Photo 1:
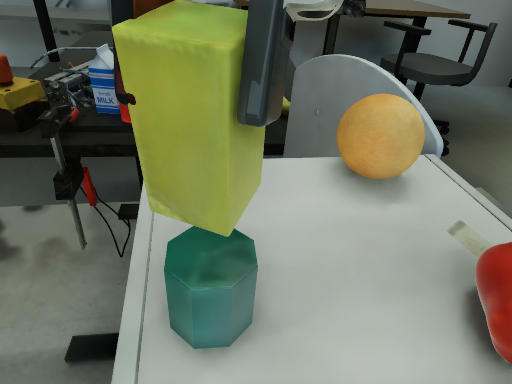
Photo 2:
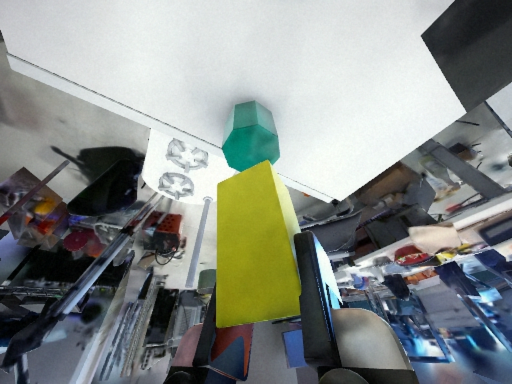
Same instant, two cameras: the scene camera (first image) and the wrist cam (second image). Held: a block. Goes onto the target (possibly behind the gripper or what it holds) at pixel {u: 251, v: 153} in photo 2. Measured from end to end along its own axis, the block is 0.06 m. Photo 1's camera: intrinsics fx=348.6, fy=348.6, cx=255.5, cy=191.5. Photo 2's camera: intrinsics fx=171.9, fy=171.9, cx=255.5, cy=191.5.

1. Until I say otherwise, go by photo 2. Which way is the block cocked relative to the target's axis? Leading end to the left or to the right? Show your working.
Leading end at (254, 186)
50 mm back along its center line: (271, 287)
If it were straight, that would be at (261, 285)
The difference has a component of 10.2 px to the right
At about 2.69 px/mm, that's 10.2 / 2.69 = 3.8 mm
Its rear end leans asin(3.8 / 50) = 4° that way, so its leading end points to the left
Answer: Left
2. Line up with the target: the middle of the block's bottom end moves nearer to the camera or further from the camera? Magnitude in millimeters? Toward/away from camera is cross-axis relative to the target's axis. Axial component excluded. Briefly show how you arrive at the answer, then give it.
Photo 2: leading end at (254, 186), target at (251, 153)
Photo 1: leading end at (208, 197), target at (211, 253)
Let g be the gap along the axis, d the offset away from photo 2's camera, and s the offset to the right in photo 2
s ≈ 0.4 mm
In photo 2 it looks 18.2 mm out along the axis: 0.57 g + 0.82 d = 18.2
In photo 1 it looks 20.0 mm out along the axis: 0.71 g - 0.42 d - 0.56 s = 20.0
Solving: g = 29.5 mm, d = 1.7 mm
Answer: 1.7 mm nearer
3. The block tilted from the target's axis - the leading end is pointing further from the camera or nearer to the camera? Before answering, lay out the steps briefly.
If it were straight, the block would be seen about 46° from end-on
It's seen about 51° from end-on
Its rear end leans 51 - 46 = 5° further from the camera, so its leading end points nearer to the camera
Answer: Nearer
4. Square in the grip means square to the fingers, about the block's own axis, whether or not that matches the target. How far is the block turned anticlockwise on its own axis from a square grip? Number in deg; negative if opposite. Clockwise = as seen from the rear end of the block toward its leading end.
-5
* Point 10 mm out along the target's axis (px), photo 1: (211, 234)
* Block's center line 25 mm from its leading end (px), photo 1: (205, 138)
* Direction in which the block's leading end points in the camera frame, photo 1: [-0.05, 0.74, 0.67]
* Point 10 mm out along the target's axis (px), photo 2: (252, 162)
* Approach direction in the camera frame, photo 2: [-0.05, -0.73, 0.68]
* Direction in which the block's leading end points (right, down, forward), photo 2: [-0.13, -0.79, 0.60]
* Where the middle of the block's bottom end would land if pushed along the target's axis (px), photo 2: (252, 155)
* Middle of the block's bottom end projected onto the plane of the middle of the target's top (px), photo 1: (208, 255)
